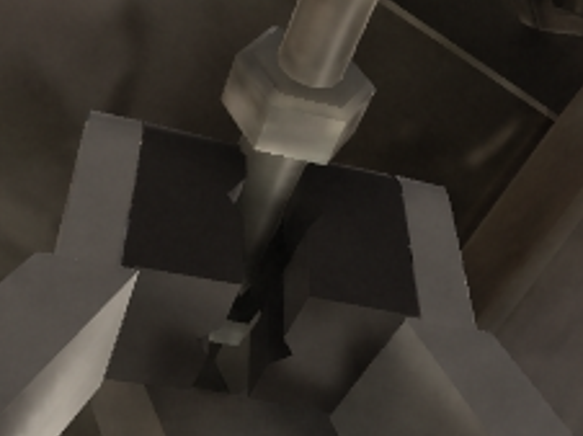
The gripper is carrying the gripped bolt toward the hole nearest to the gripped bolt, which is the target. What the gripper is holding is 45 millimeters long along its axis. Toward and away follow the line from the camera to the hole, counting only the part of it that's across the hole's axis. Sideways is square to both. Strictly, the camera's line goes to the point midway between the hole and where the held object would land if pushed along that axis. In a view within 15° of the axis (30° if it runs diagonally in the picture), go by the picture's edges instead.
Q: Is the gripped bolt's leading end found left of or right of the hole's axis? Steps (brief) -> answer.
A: Leading end at [210, 301], hole at [213, 343]
Gap along the axis ≈ 7.1 mm
Pushed straight in, it lands at [195, 333]
Its miss has a component of 20.1 px left
Scale that way ≈ 8.71 px/mm
Offset = 20.1 / 8.71 = 2.3 mm
So: left
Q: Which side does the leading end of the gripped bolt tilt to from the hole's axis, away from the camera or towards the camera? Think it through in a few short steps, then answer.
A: If it were straight, the gripped bolt would be seen about 34° from end-on
It's seen about 38° from end-on
Its rear end leans 38 - 34 = 4° away from the camera, so its leading end points towards the camera
So: towards
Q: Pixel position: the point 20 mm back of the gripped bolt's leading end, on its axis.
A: [262, 177]
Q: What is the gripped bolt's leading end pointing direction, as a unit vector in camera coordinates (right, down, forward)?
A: [-0.29, 0.74, 0.61]
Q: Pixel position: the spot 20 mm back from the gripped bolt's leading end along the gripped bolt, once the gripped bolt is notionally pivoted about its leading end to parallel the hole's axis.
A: [262, 189]
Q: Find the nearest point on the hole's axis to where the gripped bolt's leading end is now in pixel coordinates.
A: [228, 311]
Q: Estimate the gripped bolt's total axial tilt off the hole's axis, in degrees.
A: 4
